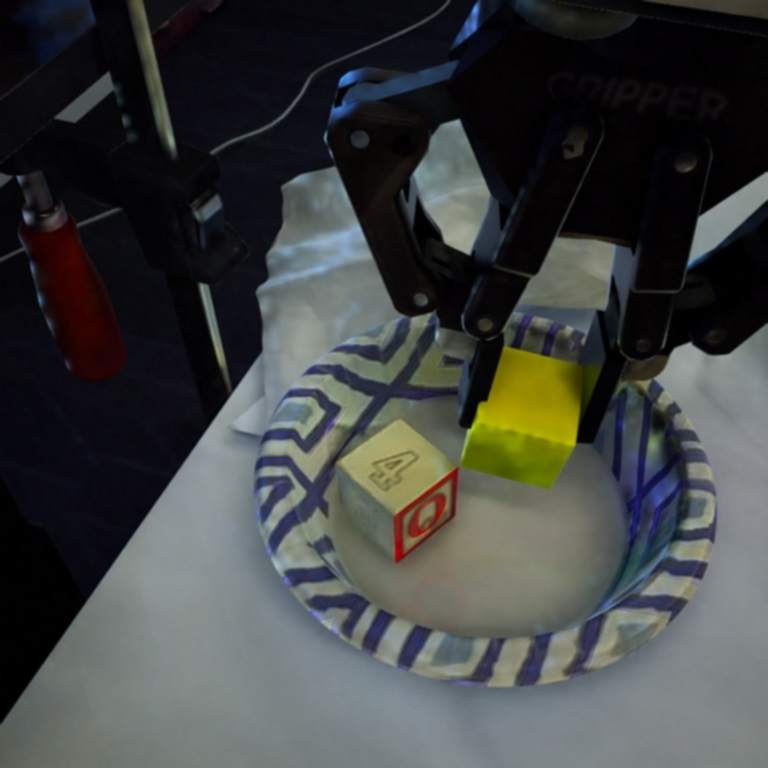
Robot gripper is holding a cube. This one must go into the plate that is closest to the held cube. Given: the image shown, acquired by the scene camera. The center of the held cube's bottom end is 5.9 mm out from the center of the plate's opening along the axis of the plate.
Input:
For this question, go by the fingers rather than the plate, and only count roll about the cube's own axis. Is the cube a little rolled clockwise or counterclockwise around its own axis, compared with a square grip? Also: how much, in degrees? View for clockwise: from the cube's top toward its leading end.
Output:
Clockwise, 9°
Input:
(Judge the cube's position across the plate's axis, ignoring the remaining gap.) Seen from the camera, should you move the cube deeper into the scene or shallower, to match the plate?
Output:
Shallower
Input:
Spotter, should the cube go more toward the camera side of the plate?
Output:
Yes
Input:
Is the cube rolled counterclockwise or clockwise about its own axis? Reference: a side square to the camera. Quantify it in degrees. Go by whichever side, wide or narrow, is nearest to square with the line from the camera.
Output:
Counterclockwise, 11°
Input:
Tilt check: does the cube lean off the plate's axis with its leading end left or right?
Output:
Left
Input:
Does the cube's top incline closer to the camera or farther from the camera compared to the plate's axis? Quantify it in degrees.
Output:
Closer, 8°
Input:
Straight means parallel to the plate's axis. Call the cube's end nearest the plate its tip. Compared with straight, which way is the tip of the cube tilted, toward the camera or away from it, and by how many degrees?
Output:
Away from the camera, 8°
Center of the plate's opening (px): (481, 458)
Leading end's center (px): (511, 440)
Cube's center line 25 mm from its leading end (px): (529, 400)
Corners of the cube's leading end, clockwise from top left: (475, 393), (561, 414), (550, 491), (459, 467)
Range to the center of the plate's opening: 28.4 cm
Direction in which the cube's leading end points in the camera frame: [-0.09, 0.55, 0.83]
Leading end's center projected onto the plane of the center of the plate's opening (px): (510, 451)
